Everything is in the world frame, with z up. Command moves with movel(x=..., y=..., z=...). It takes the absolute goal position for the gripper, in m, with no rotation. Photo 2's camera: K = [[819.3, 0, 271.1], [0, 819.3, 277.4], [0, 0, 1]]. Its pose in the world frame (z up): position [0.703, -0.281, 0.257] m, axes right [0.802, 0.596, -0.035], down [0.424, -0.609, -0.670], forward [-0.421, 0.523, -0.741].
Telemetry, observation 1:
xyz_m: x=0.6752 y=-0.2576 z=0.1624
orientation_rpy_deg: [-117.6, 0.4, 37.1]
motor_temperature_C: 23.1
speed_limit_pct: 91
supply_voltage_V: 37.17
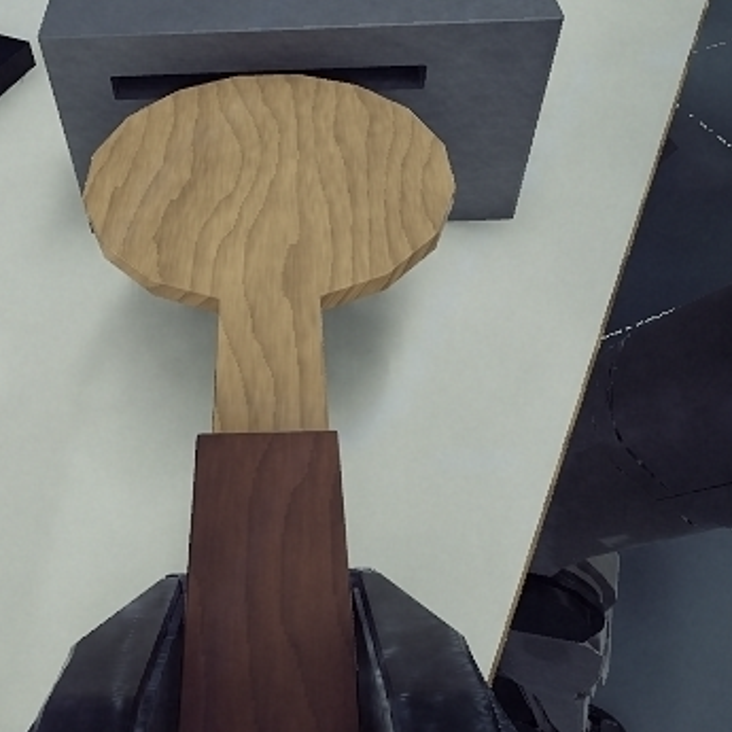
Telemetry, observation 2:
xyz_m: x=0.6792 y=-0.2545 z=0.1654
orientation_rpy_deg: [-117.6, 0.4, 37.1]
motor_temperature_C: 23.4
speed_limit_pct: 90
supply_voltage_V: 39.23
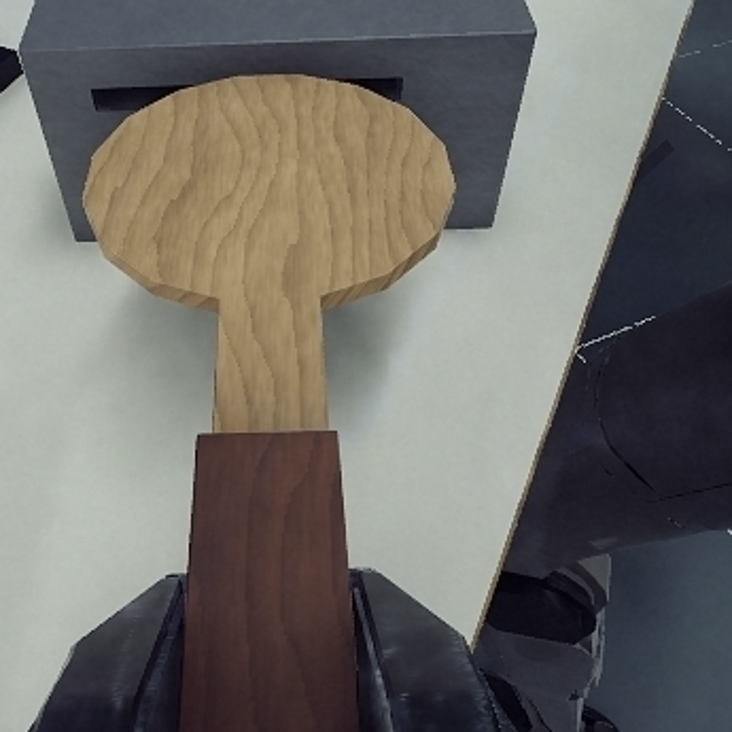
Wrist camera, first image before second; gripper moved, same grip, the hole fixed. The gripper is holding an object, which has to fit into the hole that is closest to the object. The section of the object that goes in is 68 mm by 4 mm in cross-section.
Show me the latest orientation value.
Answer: [-117.6, 0.4, 37.1]
